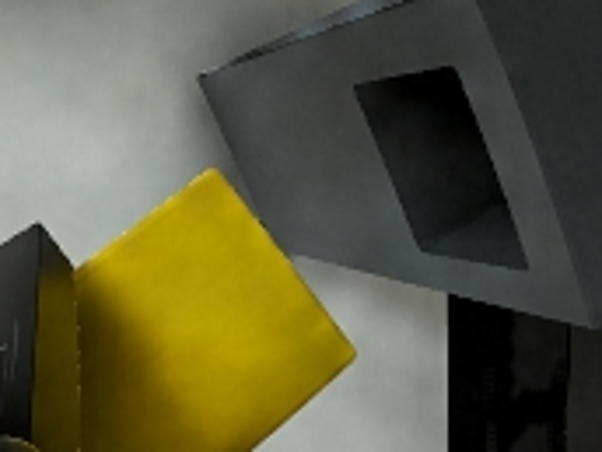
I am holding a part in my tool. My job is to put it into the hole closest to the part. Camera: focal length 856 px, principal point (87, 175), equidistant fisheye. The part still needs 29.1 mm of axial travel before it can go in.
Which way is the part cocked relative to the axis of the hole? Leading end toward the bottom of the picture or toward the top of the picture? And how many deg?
11° up
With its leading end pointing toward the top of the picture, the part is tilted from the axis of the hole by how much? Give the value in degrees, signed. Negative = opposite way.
11
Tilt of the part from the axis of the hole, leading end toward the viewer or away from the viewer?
away
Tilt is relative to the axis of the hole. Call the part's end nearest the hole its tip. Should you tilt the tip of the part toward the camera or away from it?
toward
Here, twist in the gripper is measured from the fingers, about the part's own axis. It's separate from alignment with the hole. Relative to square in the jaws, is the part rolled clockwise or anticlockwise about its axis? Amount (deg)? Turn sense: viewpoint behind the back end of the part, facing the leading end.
27° anticlockwise
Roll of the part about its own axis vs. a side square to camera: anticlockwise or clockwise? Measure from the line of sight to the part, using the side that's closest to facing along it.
clockwise
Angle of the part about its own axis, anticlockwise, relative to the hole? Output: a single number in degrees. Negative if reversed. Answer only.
14
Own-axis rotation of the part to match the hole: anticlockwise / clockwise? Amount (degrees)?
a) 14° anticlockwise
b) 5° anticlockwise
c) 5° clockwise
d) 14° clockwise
d
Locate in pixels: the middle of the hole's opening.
(436, 170)
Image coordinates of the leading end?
(254, 277)
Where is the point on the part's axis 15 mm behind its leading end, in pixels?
(160, 352)
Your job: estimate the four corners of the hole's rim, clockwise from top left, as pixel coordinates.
(351, 85), (454, 64), (531, 272), (419, 252)
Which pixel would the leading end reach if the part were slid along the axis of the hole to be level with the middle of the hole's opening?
(437, 173)
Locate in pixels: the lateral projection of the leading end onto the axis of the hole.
(252, 273)
